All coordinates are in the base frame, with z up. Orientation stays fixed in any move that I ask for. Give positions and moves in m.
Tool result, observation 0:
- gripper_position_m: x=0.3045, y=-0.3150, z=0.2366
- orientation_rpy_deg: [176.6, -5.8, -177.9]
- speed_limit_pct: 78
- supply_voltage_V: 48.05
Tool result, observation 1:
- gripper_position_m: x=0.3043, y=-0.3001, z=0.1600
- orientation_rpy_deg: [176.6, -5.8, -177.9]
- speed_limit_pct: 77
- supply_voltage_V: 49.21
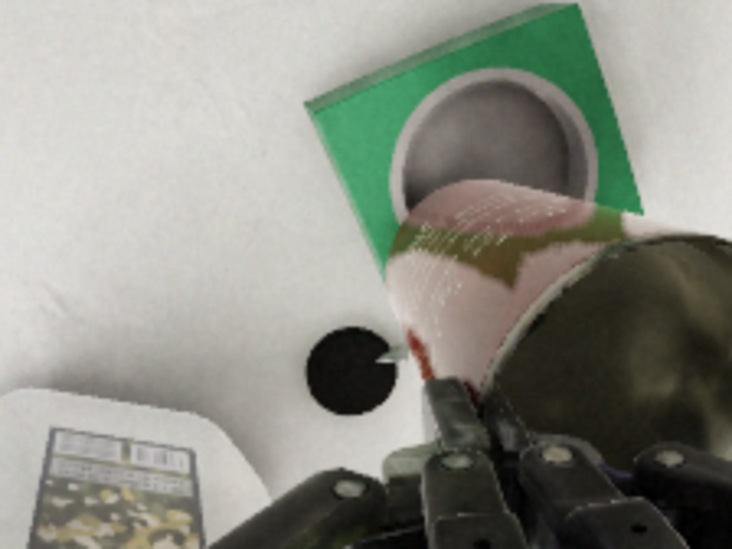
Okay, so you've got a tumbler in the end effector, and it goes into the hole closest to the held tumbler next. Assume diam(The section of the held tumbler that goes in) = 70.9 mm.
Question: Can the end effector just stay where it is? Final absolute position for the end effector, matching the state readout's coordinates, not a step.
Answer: x=0.3043, y=-0.3001, z=0.1600
